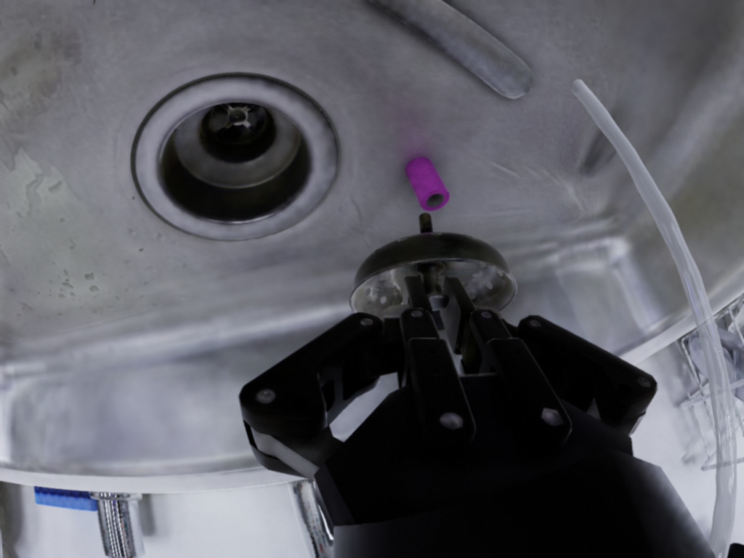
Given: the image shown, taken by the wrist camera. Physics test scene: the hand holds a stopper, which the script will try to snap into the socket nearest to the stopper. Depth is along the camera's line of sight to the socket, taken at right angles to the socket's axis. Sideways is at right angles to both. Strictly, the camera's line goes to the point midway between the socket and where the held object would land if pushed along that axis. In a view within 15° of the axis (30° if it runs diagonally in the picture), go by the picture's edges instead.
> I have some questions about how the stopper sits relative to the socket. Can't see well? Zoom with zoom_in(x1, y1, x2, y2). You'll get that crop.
zoom_in(370, 180, 470, 280)
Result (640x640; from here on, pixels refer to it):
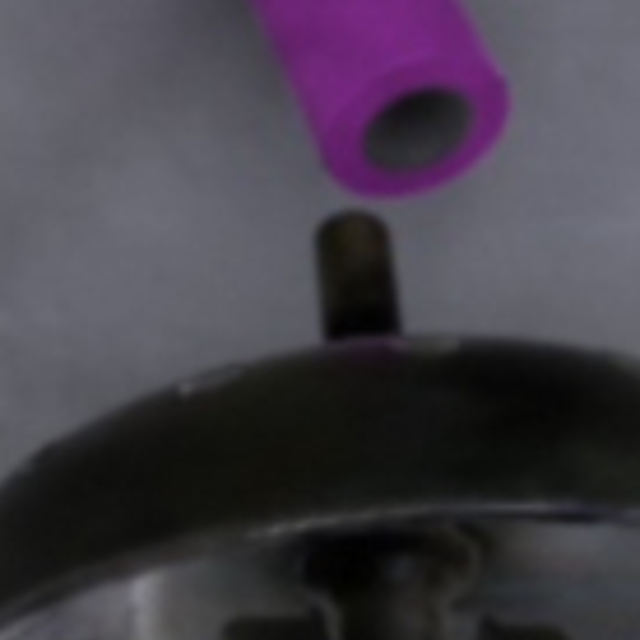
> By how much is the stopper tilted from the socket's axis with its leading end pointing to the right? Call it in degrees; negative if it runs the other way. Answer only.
14
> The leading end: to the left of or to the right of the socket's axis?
Left
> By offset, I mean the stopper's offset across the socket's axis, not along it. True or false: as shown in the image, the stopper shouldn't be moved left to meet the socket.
True
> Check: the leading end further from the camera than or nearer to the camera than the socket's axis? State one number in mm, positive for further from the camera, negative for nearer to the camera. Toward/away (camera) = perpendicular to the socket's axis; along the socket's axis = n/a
3.3
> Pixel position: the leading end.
(350,228)
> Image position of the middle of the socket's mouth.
(416,128)
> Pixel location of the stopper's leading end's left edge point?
(312,238)
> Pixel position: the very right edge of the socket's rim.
(464,106)
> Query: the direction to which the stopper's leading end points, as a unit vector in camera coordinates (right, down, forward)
[-0.01, -0.88, 0.47]
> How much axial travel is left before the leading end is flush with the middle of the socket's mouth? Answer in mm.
4.1 mm
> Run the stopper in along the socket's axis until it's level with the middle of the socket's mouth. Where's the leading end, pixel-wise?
(334,193)
